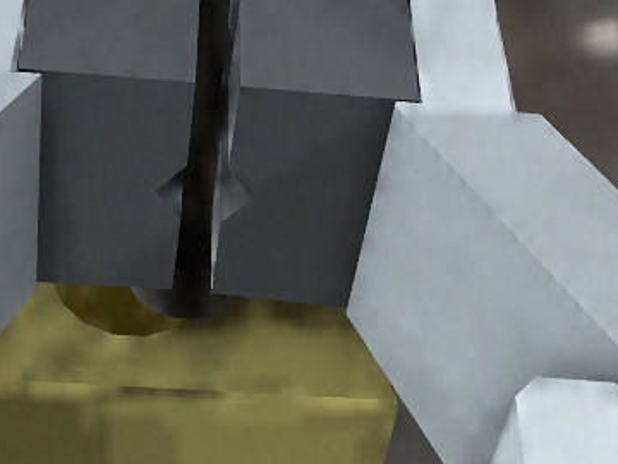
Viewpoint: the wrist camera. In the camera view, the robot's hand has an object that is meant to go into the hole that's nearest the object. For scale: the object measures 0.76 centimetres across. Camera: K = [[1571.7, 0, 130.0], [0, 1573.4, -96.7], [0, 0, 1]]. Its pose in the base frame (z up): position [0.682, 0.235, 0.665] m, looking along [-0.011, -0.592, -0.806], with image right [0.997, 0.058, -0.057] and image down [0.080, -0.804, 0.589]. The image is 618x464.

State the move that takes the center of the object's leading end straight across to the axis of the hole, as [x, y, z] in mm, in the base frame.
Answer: [-3.7, 0.0, -3.4]

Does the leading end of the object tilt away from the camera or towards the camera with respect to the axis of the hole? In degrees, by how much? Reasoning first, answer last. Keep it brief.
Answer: Leading end at [184, 280]
20 mm back along its center line: [210, 35]
If it were straight, that would be at [209, 64]
The difference has a component of 31.4 px away from the camera
At about 10.67 px/mm, that's 31.4 / 10.67 = 2.9 mm
Its back end leans asin(2.9 / 20) = 8° that way, so its leading end points towards the camera
=> Towards, 8°

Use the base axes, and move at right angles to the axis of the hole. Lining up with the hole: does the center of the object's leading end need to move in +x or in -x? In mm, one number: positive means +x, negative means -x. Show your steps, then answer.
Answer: Move right ≈ -3.8 mm, along [1.00, 0.00, 0.04]
Move away from the camera ≈ 3.3 mm, along [0.04, 0.00, -1.00]
x: -3.8 × 1.0 + 3.3 × 0.04 = -3.7 mm
=> -3.7

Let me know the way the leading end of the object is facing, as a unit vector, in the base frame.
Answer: [0.00, -0.99, 0.15]

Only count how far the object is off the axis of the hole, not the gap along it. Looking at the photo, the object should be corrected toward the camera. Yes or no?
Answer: No

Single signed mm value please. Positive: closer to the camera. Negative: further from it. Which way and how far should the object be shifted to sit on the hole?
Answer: -3.3
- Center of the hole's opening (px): [130, 272]
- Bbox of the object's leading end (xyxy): [128, 243, 239, 319]
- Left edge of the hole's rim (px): [52, 263]
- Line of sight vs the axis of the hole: 41°
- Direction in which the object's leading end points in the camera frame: [-0.07, 0.88, 0.47]
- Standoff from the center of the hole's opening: 3.6 mm
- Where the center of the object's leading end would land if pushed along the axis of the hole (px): [180, 314]
